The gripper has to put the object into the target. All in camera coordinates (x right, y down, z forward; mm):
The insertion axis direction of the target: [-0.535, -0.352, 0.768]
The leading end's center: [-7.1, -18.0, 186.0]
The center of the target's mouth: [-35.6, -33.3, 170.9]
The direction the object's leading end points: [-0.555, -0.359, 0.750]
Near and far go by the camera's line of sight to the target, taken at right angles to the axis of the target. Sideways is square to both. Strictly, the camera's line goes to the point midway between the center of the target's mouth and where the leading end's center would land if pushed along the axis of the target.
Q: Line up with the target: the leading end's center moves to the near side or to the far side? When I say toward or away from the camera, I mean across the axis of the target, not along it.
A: Near side
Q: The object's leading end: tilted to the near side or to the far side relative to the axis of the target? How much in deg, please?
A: Near side, 2°
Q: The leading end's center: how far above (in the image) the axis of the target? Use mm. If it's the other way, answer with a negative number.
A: -0.8
